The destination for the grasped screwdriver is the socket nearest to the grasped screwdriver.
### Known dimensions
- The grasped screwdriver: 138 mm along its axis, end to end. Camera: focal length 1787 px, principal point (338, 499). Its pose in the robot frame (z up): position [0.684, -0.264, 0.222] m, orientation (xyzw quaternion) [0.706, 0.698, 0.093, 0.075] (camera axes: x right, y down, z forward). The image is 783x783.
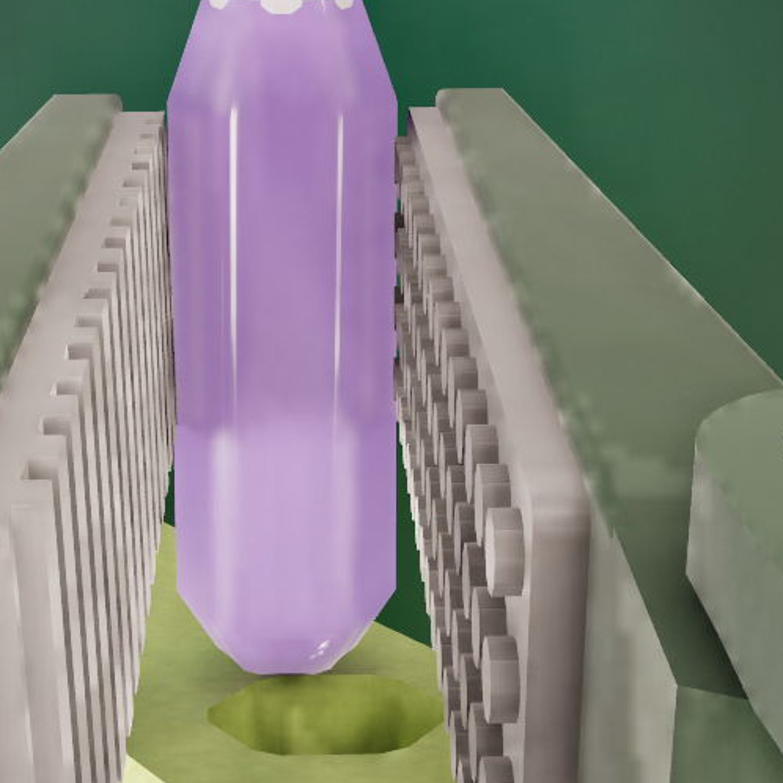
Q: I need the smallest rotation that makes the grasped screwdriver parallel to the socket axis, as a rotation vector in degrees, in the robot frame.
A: [0, -10, 0]
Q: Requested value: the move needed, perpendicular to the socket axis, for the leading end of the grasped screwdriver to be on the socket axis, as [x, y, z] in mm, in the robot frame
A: [0.0, 3.0, 7.5]
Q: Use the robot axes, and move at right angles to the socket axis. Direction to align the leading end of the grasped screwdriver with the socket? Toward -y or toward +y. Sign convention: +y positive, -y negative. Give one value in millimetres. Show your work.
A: Move to the right ≈ 3.0 mm, along [0.00, 1.00, 0.01]
Move further from the camera ≈ -7.5 mm, along [0.00, 0.01, -1.00]
y: 3.0 × 1.0 + -7.5 × 0.01 = 2.9 mm
Final answer: 2.9
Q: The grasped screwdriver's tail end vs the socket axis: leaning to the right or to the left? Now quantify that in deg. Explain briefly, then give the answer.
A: Leading end at (286, 642)
30 mm back along its center line: (283, 258)
If it were straight, that would be at (281, 244)
The difference has a component of 3.3 px to the right
At about 14.21 px/mm, that's 3.3 / 14.21 = 0.2 mm
Its tail end leans asin(0.2 / 30) = 0° that way
Final answer: 0°
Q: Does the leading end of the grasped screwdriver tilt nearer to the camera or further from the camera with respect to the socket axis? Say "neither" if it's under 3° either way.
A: Further
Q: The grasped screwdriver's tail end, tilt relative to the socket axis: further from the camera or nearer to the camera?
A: Nearer
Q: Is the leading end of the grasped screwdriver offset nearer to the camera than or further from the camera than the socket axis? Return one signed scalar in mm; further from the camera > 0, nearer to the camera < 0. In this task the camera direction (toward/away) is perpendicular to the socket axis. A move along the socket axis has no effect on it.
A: 7.5
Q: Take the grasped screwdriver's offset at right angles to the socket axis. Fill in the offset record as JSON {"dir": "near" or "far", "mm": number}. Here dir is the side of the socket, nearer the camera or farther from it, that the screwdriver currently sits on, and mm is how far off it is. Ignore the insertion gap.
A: {"dir": "far", "mm": 7.5}
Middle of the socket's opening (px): (328, 712)
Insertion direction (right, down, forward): [0.01, 0.97, 0.24]
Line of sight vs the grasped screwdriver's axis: 62°
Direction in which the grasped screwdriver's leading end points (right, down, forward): [0.00, 0.92, 0.40]
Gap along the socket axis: 2.9 mm
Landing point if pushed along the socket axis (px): (287, 678)
